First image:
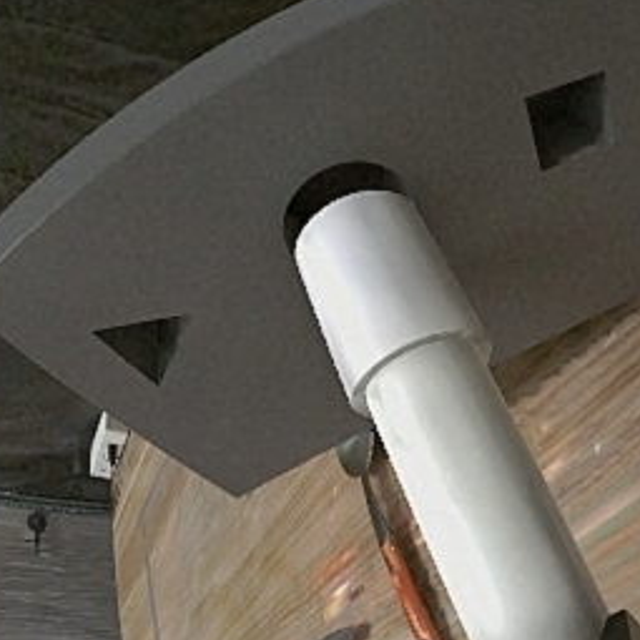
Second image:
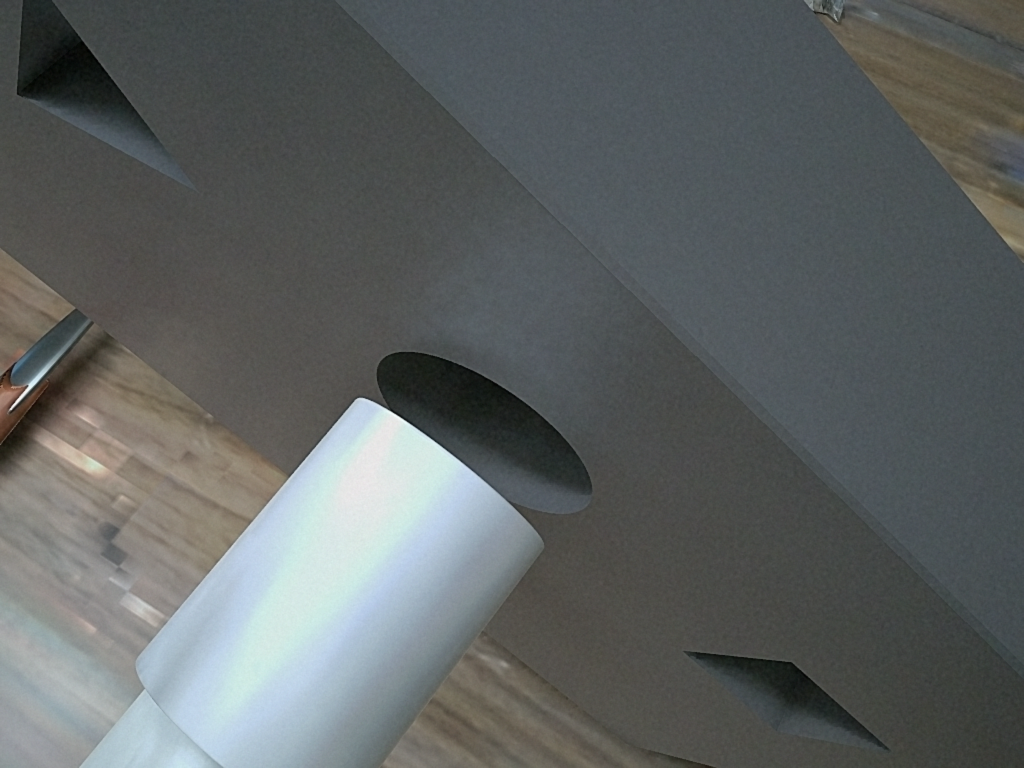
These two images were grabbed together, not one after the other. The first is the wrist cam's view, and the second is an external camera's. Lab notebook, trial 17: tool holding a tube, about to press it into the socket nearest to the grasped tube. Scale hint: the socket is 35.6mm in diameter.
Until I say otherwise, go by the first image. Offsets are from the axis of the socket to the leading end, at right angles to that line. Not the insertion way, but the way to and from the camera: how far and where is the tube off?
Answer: 2.3 mm too far from the camera

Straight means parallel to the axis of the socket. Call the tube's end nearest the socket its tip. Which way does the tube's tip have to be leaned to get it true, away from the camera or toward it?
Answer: Away

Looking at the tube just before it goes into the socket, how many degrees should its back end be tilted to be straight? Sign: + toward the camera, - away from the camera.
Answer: +13°
